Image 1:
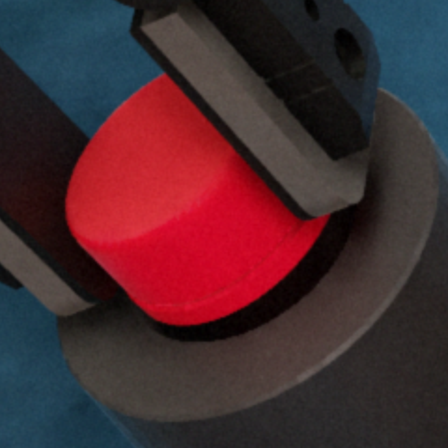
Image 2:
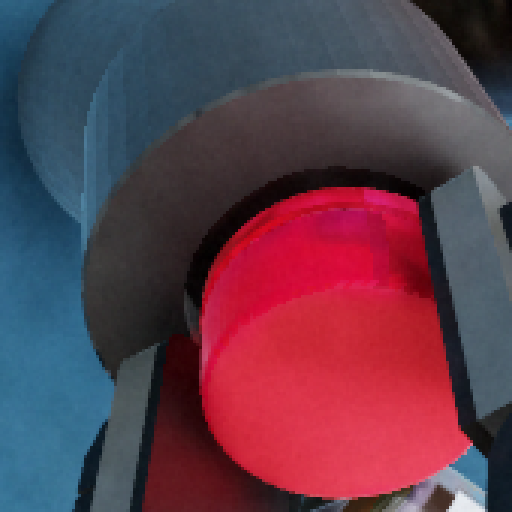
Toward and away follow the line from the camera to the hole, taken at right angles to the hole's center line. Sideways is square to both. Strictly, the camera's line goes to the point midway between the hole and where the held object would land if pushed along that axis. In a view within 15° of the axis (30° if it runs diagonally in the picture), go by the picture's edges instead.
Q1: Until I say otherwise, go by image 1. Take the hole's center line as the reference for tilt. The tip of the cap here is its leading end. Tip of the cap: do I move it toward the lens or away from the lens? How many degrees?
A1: Away from the lens, 6°

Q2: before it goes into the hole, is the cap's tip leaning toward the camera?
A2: yes

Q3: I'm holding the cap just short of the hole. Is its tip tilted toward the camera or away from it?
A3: Toward the camera.

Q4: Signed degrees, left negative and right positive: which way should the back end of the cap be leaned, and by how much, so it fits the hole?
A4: +4°

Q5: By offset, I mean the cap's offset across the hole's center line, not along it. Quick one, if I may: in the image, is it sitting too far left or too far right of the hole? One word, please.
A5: right

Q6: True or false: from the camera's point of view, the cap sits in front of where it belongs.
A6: True

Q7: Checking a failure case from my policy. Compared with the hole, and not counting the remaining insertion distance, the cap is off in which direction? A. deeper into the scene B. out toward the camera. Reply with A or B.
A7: B
